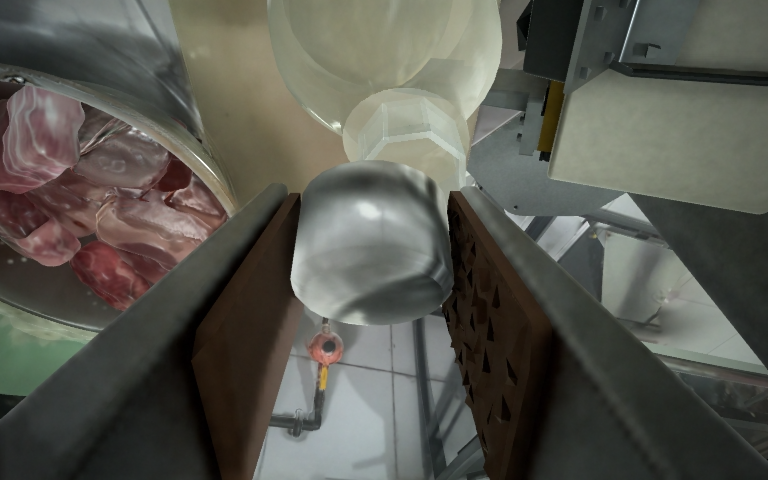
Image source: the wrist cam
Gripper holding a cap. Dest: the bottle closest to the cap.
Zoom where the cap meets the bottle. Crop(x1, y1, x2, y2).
crop(200, 80, 480, 360)
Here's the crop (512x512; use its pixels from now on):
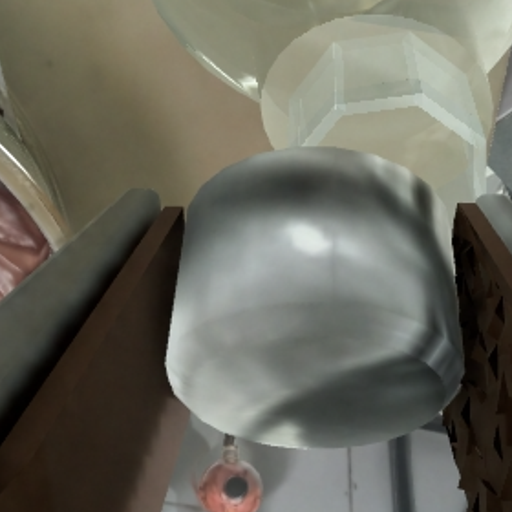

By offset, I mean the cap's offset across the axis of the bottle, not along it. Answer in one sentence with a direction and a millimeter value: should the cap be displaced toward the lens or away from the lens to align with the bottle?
It should be displaced 2.0 mm toward the lens.

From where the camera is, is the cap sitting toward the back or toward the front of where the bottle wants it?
back

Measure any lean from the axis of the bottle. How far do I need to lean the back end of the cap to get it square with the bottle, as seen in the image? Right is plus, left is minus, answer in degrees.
2°

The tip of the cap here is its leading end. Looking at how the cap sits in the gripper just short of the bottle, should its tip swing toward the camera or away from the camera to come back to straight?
Its tip should swing 15° away from the camera.

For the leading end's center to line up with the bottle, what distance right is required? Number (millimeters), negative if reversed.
8.6
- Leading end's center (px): [318, 239]
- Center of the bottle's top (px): [389, 187]
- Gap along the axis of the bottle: 6.4 mm
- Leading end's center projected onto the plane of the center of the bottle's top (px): [317, 206]
